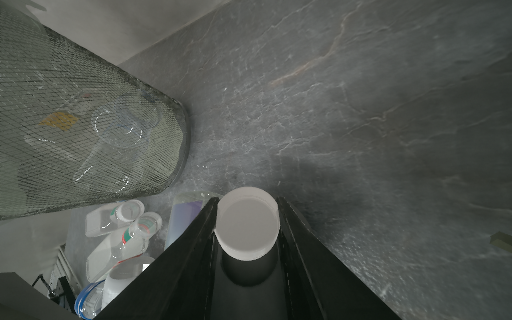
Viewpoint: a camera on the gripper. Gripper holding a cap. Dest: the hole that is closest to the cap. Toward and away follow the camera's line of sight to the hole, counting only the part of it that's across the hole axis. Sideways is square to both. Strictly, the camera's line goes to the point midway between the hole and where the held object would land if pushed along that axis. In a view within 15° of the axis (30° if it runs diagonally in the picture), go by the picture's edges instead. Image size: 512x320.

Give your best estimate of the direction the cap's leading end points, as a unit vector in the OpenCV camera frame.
[-0.01, 0.69, 0.73]

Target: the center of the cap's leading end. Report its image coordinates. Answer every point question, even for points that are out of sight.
(247, 224)

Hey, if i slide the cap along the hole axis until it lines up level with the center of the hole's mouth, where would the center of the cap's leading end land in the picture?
(251, 237)

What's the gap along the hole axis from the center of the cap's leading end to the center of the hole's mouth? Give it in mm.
Unclear at this size: roughly 15 to 29 mm. A closer look would settle it.

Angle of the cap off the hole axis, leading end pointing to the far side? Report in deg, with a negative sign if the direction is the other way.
+2

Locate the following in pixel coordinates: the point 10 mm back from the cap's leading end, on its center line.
(247, 218)

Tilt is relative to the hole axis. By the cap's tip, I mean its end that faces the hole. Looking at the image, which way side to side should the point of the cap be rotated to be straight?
Right

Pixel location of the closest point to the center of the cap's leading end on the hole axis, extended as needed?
(244, 237)

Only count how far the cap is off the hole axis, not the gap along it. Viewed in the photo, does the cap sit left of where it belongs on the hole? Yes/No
No

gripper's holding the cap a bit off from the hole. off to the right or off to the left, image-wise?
to the right

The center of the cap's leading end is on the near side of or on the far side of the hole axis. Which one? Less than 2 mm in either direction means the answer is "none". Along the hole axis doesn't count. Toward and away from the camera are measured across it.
far side

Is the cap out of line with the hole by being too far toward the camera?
No

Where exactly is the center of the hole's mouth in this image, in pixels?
(248, 248)

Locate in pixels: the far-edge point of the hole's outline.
(240, 221)

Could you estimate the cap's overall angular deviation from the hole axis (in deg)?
5
